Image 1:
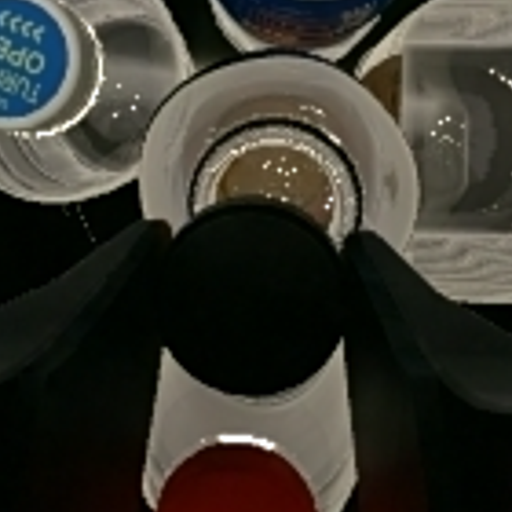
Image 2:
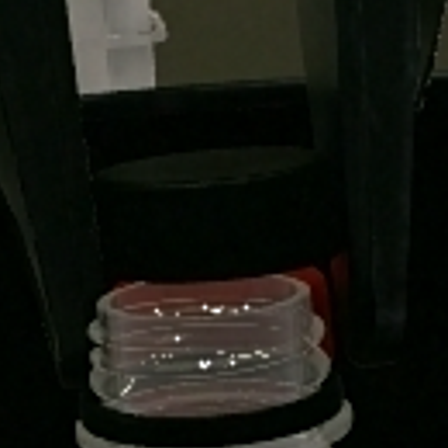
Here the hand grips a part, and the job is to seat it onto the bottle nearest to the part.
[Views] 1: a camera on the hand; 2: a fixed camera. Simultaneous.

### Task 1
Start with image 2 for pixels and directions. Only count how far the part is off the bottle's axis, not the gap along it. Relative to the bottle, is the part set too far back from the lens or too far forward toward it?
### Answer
Too far back from the lens, 12.3 mm.
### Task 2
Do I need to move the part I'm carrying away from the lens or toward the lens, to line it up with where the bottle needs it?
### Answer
I need to move it toward the lens.
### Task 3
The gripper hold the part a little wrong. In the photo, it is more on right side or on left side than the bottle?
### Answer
Right side
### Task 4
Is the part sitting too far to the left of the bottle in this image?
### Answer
No
